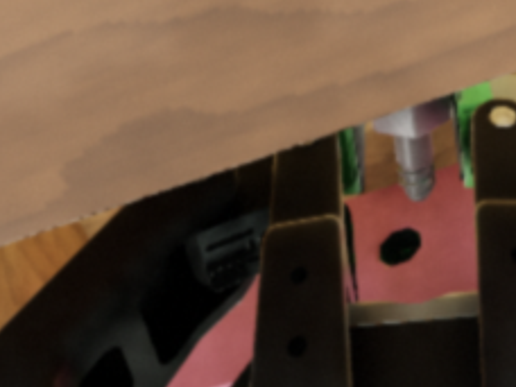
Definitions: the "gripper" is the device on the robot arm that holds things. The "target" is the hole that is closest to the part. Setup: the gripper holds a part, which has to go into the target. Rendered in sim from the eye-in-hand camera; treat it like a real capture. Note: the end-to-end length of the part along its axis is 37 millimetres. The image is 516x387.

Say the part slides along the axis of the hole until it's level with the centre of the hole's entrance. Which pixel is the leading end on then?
[430, 224]
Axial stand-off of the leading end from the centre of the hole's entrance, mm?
9.0 mm
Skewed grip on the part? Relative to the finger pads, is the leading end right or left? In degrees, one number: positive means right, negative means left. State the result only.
0.3
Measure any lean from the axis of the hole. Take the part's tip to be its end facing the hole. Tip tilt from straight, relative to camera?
3.6° away from the camera.
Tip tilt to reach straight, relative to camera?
3.6° toward the camera.
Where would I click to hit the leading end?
[419, 195]
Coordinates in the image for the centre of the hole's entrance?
[399, 243]
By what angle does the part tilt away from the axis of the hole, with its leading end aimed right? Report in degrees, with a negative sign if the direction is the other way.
-13.6
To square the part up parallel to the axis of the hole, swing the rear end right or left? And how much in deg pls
left, 13.6°
